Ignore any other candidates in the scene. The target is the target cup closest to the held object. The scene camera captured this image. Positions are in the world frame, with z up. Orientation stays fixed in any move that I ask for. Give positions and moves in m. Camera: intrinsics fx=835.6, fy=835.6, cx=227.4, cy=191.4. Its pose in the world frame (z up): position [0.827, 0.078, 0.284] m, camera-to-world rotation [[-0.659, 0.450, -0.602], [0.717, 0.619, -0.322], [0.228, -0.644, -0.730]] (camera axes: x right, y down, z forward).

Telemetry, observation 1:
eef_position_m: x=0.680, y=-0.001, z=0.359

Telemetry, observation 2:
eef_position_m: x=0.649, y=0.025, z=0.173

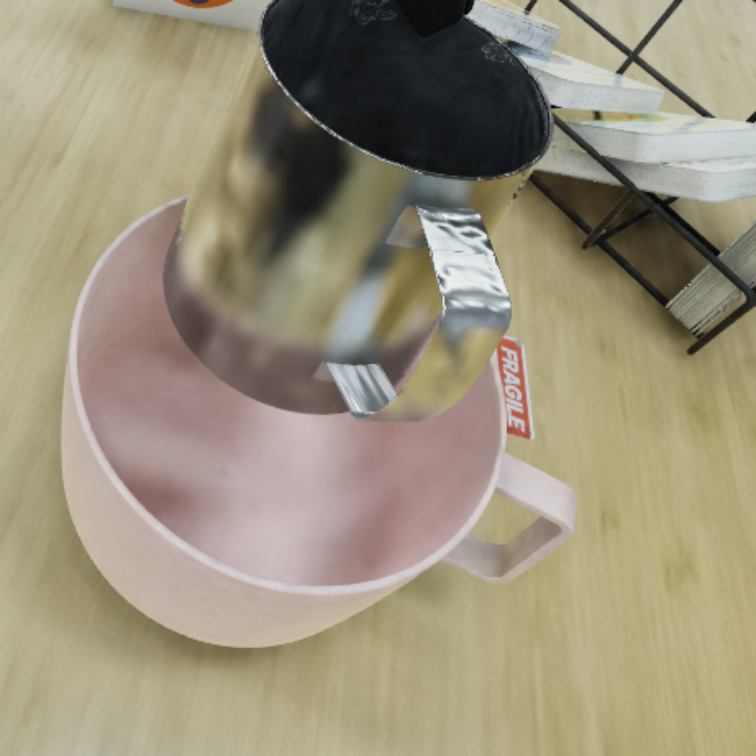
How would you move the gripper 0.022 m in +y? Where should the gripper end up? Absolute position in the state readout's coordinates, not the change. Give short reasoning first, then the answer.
Now at x=0.649, y=0.025, z=0.173
Move by x=0.000, y=0.022, z=0.000
x: 0.649 + 0.000 = 0.649
y: 0.025 + 0.022 = 0.047
z: 0.173 + 0.000 = 0.173
Answer: x=0.649, y=0.047, z=0.173
